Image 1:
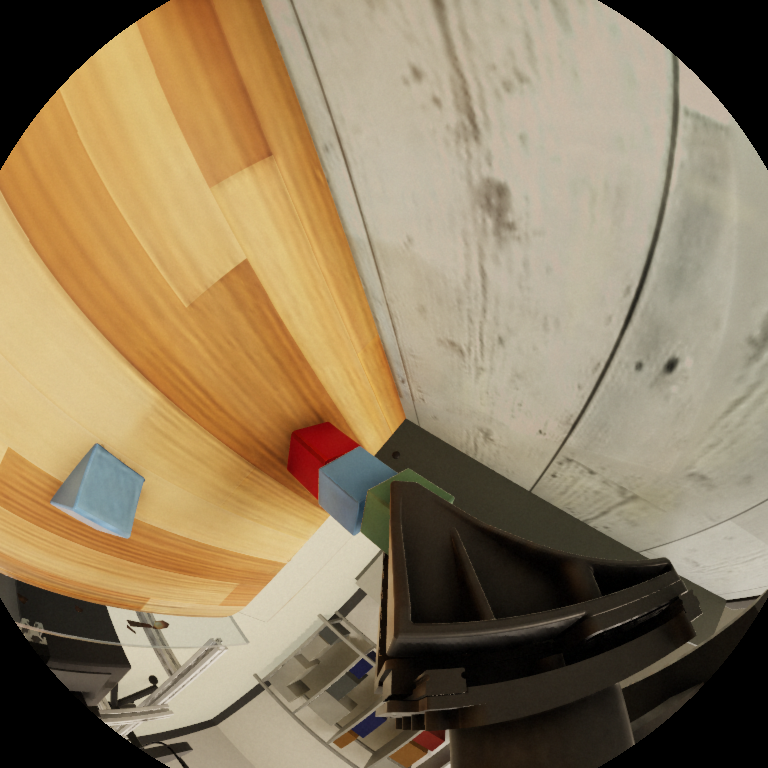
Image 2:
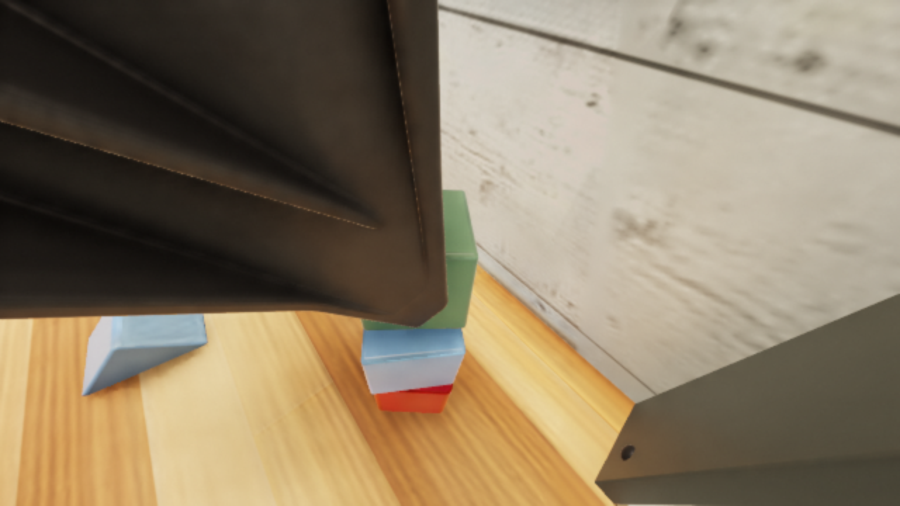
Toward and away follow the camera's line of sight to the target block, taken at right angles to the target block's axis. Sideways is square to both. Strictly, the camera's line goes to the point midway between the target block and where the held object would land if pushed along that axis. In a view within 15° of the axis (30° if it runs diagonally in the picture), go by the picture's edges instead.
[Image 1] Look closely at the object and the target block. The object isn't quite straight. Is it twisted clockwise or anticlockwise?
clockwise
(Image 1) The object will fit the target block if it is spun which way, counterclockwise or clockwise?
counterclockwise
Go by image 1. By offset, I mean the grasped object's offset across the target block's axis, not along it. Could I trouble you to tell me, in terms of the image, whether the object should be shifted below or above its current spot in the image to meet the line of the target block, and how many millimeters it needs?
Below, 5 mm
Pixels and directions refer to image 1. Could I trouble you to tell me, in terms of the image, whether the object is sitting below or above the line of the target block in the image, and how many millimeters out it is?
Above, 5 mm
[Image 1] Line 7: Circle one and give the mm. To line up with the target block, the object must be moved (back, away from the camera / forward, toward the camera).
Back, away from the camera, 4 mm
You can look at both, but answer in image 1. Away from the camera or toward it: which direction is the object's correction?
Away from the camera.
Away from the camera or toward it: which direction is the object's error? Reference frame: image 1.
Toward the camera.
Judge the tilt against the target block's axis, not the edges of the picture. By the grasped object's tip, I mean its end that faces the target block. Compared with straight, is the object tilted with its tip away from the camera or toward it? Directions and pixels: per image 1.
It's tilted with its tip away from the camera.
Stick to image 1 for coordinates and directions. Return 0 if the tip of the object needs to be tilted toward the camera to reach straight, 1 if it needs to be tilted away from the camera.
0
